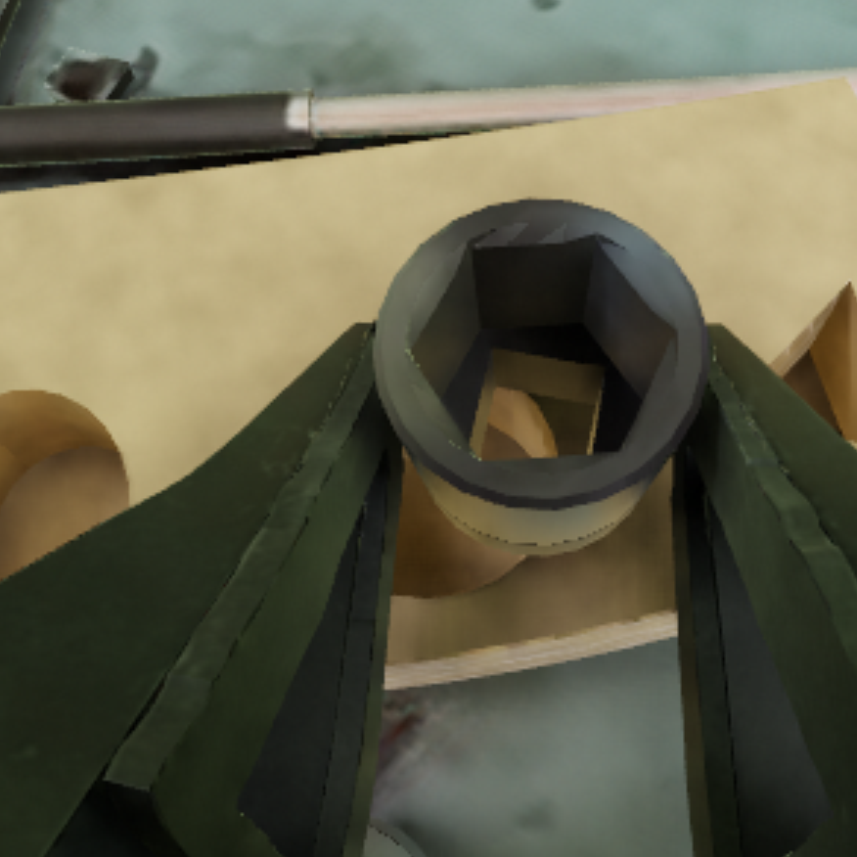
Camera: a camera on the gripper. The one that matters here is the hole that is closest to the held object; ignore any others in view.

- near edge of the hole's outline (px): (436, 598)
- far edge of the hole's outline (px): (415, 352)
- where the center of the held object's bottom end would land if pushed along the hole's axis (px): (535, 454)
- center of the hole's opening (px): (424, 469)

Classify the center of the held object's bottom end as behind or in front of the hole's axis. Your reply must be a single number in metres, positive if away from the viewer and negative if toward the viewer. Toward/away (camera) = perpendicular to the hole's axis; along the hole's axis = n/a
0.001

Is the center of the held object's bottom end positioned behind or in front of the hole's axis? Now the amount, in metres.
behind, 0.001 m

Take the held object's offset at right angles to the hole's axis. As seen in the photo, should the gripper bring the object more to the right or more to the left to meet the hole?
It should bring it more to the left.

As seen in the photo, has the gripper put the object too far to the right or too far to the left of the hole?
It has put it too far to the right.

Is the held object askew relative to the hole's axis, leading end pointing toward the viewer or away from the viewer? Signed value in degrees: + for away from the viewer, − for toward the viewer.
6

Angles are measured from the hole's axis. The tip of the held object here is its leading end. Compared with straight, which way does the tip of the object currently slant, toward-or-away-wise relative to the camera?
Away from the camera
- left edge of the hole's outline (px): (292, 477)
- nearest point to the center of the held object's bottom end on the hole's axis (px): (421, 459)
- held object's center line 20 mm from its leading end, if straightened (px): (540, 380)
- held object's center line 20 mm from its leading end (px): (538, 400)
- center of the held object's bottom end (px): (536, 443)
